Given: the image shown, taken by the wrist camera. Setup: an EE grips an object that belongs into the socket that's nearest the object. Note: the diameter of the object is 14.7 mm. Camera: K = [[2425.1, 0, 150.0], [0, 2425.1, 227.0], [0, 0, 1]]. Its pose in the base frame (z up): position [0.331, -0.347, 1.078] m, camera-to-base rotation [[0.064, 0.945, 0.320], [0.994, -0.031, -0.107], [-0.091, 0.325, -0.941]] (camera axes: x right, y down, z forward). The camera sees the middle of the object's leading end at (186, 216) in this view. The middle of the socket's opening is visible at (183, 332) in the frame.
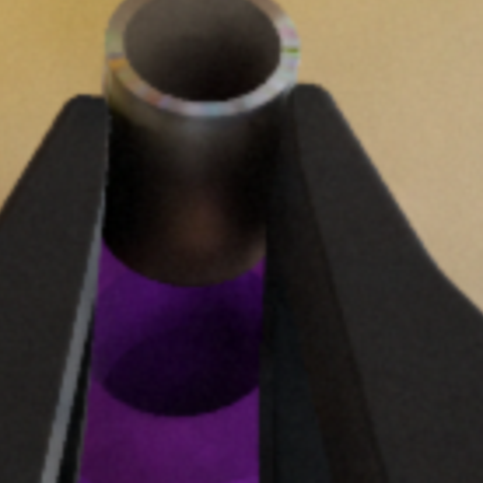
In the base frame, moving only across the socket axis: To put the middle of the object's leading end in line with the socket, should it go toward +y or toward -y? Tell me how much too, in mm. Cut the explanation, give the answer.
-y, 1.8 mm

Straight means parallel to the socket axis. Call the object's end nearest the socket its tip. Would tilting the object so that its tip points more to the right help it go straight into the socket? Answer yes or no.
yes

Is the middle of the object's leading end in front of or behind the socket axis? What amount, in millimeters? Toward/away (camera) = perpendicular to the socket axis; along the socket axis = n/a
In front, 0.6 mm

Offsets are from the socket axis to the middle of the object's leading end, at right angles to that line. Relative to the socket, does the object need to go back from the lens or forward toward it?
Back from the lens, 0.6 mm.

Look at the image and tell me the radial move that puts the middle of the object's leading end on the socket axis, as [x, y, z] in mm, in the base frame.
[-0.2, -1.8, -0.3]

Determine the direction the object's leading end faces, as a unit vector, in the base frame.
[0.85, -0.15, -0.51]

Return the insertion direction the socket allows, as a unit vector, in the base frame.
[0.84, 0.00, -0.54]
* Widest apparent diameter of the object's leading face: 181 px
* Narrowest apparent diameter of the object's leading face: 138 px
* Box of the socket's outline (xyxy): [83, 253, 284, 416]
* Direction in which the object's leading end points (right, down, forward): [-0.05, 0.64, 0.77]
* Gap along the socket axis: 16.5 mm
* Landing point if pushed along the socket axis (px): (204, 335)
